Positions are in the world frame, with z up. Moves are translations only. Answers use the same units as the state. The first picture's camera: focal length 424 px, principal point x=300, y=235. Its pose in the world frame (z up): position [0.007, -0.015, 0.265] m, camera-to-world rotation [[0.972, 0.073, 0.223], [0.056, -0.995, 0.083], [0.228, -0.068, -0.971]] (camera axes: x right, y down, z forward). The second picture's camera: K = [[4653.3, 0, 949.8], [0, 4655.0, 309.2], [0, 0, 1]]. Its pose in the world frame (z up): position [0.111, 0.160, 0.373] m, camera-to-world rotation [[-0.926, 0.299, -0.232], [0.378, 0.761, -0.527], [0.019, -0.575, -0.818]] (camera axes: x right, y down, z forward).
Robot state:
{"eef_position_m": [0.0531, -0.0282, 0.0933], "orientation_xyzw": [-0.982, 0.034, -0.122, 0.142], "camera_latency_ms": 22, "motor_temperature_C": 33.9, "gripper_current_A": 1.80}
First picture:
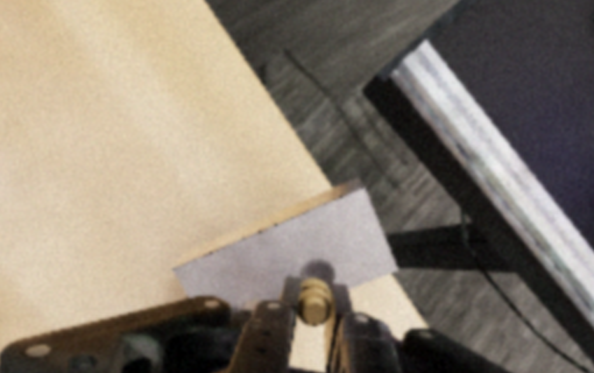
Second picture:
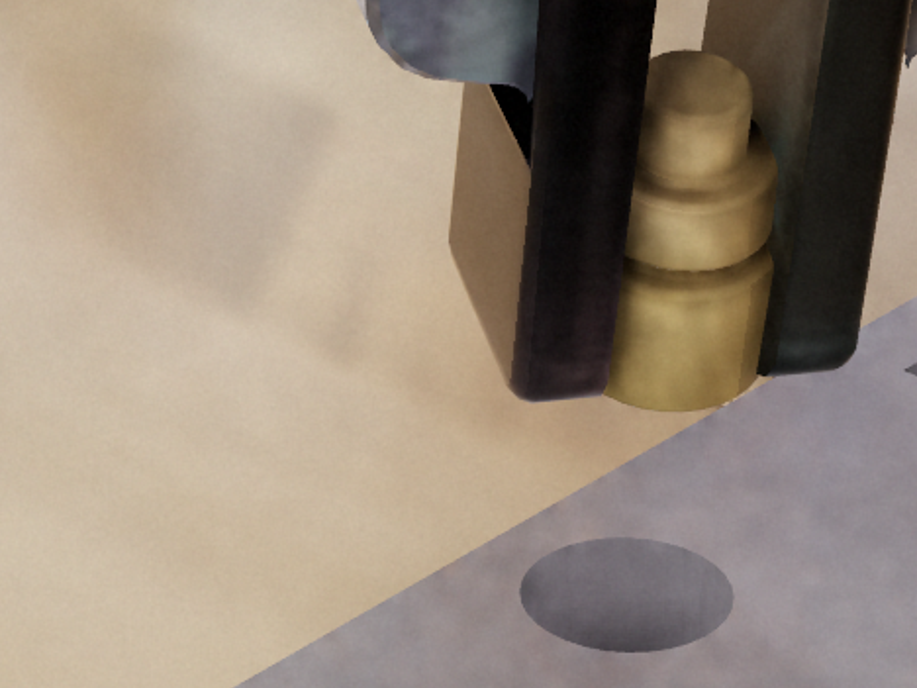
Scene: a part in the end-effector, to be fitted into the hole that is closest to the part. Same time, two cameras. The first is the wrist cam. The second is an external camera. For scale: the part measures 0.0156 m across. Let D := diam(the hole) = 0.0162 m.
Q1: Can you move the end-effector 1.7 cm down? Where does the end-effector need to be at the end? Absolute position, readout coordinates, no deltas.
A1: [0.0531, -0.0282, 0.0763]
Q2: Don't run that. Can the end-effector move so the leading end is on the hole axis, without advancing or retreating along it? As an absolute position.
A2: [0.0554, -0.0277, 0.0941]
